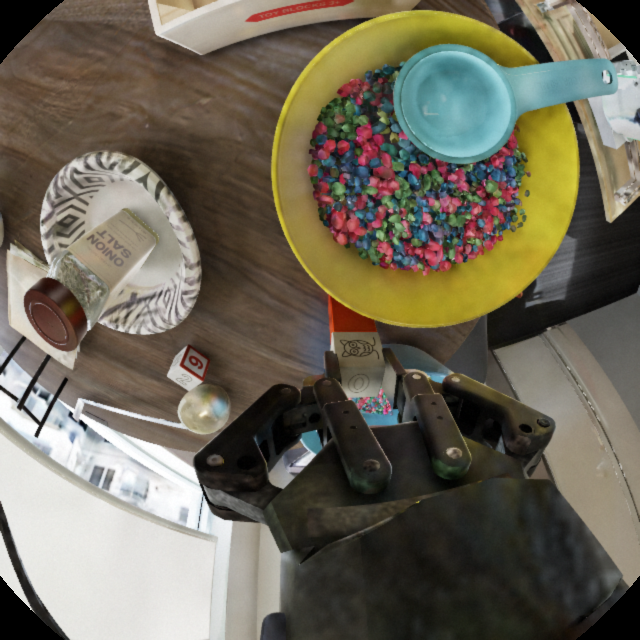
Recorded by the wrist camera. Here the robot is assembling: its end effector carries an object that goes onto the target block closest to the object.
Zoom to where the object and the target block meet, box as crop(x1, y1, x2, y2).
crop(300, 310, 400, 410)
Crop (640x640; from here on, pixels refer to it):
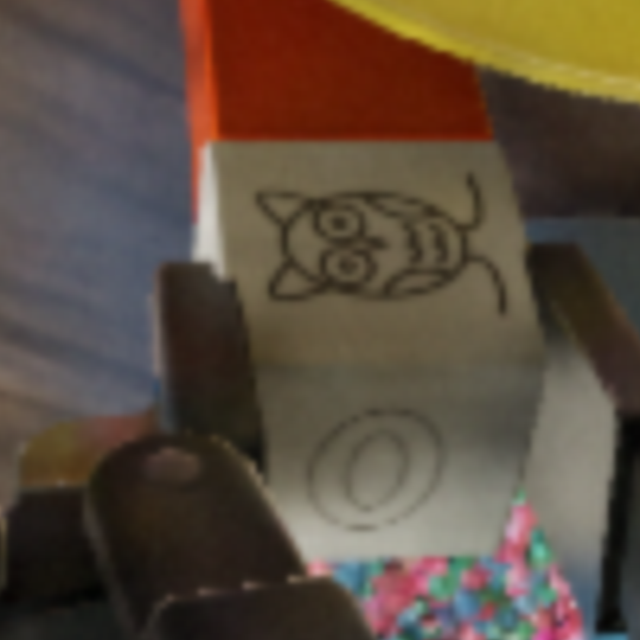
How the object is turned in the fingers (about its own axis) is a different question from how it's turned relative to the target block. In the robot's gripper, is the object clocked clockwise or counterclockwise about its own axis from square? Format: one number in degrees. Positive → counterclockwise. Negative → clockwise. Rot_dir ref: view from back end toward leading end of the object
-2
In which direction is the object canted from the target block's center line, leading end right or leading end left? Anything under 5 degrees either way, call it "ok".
ok
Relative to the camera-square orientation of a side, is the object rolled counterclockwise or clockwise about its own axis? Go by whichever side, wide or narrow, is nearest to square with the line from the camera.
Clockwise
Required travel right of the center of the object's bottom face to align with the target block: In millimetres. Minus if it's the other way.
+0.7
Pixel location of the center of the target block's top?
(344, 242)
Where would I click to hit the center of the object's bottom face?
(337, 244)
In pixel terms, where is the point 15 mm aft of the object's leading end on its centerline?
(355, 352)
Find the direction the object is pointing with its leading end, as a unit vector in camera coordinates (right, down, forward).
[-0.04, -0.63, 0.77]
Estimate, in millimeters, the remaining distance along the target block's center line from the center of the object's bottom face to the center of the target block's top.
1.7 mm
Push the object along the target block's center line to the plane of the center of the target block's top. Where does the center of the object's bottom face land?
(335, 232)
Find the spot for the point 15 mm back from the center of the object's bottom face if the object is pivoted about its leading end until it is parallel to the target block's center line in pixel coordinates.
(353, 352)
